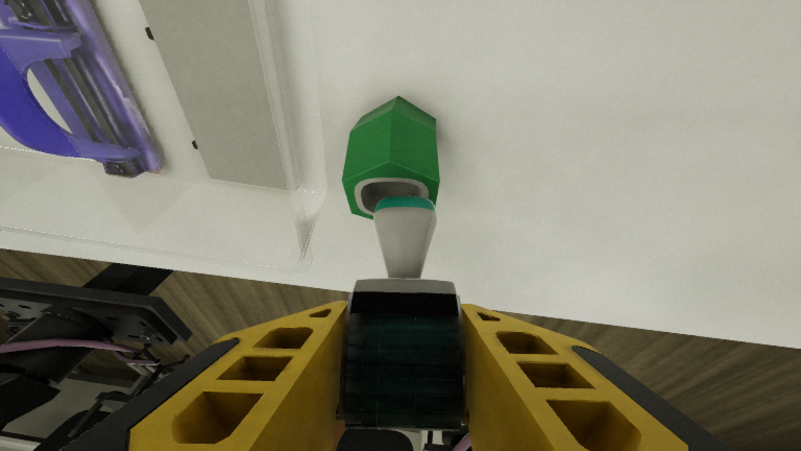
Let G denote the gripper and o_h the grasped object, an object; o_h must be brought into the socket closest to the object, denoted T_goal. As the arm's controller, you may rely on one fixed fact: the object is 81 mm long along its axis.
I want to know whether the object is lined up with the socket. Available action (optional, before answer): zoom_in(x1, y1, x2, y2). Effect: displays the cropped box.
zoom_in(230, 31, 650, 451)
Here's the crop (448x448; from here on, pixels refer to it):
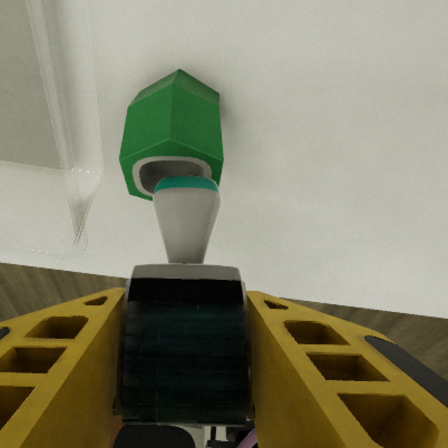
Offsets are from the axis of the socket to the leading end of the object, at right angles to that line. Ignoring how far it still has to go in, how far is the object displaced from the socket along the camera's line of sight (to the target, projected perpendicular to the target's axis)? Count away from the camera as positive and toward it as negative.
-1.9 mm
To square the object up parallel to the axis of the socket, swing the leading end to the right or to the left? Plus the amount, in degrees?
left, 1 deg
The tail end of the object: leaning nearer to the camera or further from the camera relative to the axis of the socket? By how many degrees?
nearer, 1 deg
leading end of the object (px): [187, 186]
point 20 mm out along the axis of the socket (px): [170, 218]
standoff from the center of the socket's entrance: 5.2 mm
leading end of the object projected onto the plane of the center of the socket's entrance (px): [187, 177]
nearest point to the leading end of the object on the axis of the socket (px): [171, 189]
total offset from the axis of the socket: 6.7 mm
